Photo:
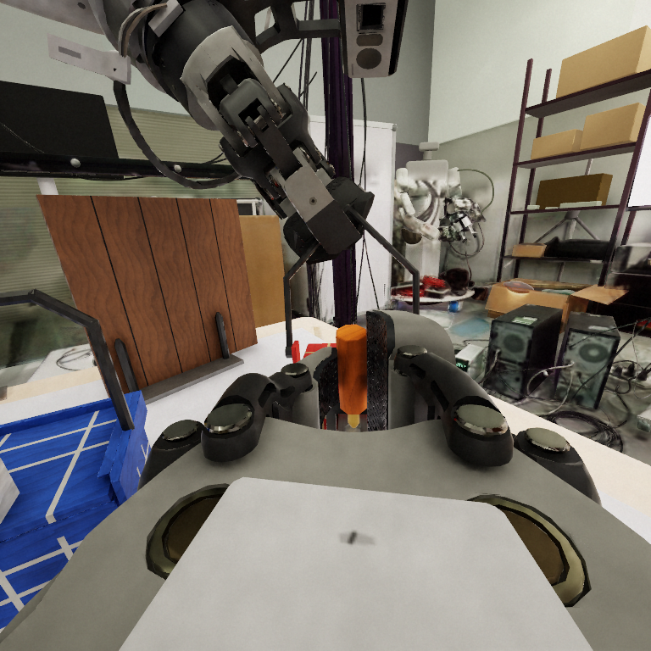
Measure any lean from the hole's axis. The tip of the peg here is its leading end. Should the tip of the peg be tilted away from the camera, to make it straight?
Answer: No
